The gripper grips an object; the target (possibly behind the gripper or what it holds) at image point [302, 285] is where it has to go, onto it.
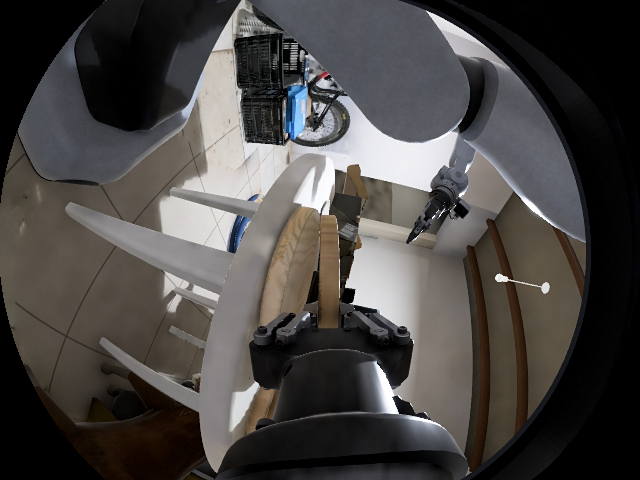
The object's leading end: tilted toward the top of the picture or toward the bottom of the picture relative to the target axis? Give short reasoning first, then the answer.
Leading end at [319, 290]
10 mm back along its center line: [326, 290]
If it were straight, that would be at [326, 292]
The difference has a component of 1.5 px toward the top of the picture
At about 0.73 px/mm, that's 1.5 / 0.73 = 2.1 mm
Its back end leans asin(2.1 / 10) = 12° that way, so its leading end points toward the bottom of the picture
=> Down
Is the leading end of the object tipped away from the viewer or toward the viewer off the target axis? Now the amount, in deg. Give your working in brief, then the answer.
If it were straight, the object would be seen about 86° from end-on
It's seen about 90° from end-on
Its back end leans 90 - 86 = 4° away from the viewer, so its leading end points toward the viewer
=> 4° toward
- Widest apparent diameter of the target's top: 154 px
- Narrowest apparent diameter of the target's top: 24 px
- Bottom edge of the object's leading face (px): [317, 361]
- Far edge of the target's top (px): [310, 287]
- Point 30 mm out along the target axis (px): [324, 290]
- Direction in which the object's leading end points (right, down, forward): [-1.00, -0.02, 0.01]
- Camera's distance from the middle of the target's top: 29.7 cm
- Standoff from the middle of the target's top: 22.8 mm
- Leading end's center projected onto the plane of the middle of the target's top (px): [303, 286]
